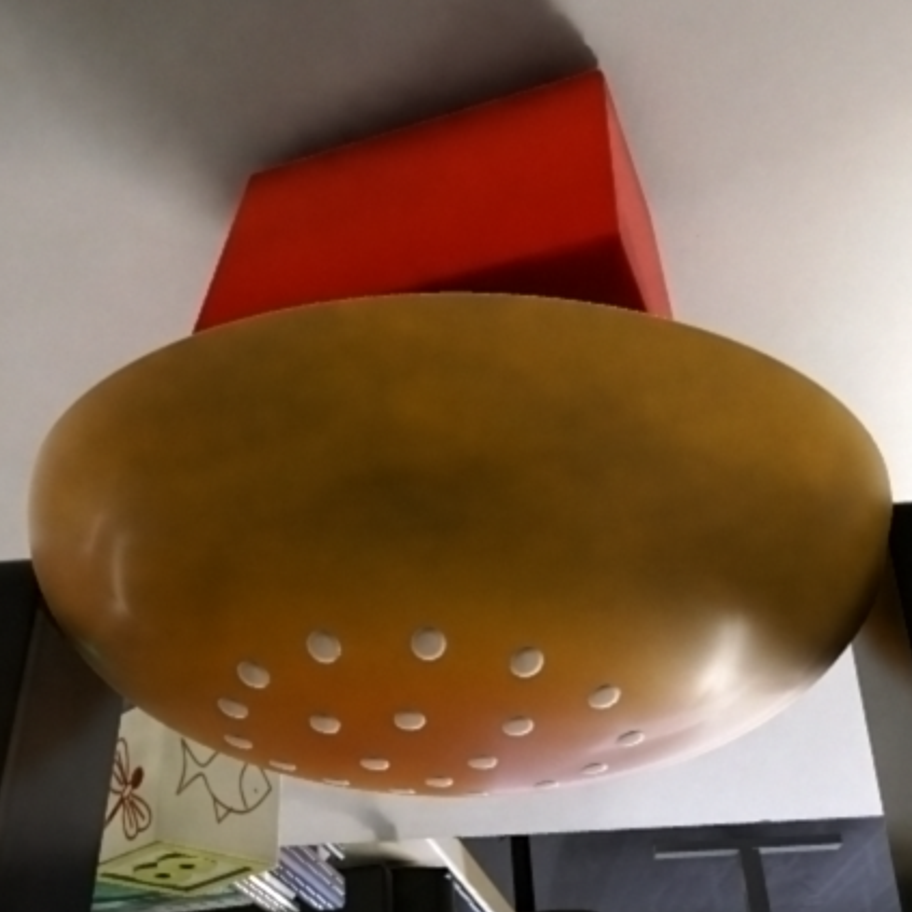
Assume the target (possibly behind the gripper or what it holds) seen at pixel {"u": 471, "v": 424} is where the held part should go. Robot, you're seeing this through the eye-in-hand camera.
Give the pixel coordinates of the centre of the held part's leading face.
(460, 540)
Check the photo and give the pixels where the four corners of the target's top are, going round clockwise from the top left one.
(177, 353), (623, 234), (713, 481), (365, 556)
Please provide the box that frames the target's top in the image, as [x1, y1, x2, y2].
[177, 234, 713, 556]
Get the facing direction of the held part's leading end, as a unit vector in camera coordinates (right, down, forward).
[0.00, -0.84, 0.54]
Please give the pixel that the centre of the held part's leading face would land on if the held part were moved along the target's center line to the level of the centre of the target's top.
(454, 421)
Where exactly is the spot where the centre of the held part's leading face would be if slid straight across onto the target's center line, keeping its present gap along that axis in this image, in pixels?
(479, 542)
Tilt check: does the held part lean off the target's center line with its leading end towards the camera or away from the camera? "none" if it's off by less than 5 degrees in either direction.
none
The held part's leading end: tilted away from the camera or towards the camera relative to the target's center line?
Towards
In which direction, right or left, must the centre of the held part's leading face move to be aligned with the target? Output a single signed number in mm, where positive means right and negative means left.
1.6
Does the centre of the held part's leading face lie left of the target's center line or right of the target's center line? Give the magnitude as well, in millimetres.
1.6 mm left
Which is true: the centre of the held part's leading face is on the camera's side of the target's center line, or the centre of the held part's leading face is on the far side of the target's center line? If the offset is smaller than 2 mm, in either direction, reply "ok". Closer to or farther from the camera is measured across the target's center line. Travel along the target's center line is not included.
ok
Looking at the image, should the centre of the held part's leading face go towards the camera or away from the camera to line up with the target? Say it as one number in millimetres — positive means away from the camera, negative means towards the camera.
0.6
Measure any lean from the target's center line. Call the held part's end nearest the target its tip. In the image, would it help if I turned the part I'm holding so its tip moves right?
No
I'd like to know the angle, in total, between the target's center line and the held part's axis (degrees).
4.1
